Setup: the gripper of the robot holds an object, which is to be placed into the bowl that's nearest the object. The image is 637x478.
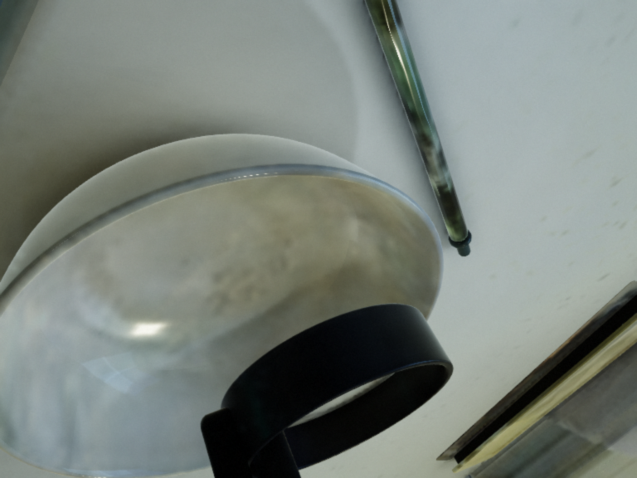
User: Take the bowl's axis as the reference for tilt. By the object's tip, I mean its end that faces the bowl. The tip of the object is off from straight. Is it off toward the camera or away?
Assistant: toward
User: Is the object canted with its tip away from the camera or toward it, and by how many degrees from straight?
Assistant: Tip toward the camera, 10.5°
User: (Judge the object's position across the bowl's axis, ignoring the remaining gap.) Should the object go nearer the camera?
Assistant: No
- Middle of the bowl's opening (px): (237, 355)
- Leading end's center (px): (324, 365)
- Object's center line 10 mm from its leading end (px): (344, 405)
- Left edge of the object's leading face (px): (221, 415)
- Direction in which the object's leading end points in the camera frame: [-0.42, -0.76, 0.50]
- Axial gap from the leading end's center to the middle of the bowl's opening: 33.5 mm
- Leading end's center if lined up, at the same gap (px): (274, 455)
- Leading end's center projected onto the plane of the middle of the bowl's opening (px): (274, 265)
